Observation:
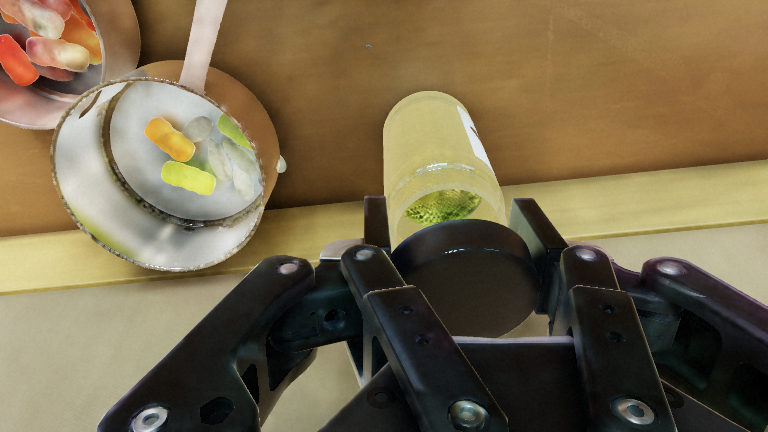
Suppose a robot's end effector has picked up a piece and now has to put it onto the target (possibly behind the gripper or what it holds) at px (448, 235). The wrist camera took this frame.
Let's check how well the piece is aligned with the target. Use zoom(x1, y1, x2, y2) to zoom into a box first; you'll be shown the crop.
zoom(280, 140, 570, 430)
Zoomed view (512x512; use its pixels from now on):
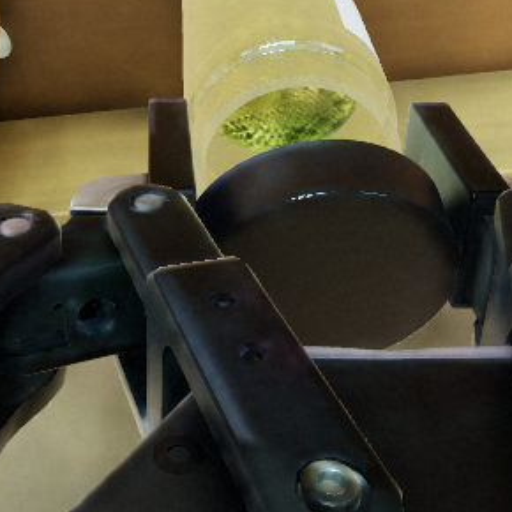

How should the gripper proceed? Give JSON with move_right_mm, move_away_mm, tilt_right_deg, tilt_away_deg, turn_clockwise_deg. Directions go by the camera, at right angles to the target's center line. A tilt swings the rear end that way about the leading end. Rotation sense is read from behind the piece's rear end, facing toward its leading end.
{"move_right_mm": -0.3, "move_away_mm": -2.9, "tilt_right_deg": -1, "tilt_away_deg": -11, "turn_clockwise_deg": 0}

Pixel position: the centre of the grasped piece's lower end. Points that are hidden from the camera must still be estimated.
[312, 233]

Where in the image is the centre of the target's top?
[297, 168]

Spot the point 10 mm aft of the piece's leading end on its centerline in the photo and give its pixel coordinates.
[322, 279]

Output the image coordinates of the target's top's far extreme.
[313, 249]

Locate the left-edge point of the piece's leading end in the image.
[186, 258]

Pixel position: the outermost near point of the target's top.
[278, 78]

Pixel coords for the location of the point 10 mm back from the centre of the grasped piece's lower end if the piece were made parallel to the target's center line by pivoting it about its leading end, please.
[319, 272]

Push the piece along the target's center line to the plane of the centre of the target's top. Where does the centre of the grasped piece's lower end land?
[301, 181]

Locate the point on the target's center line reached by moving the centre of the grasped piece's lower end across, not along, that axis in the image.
[307, 220]
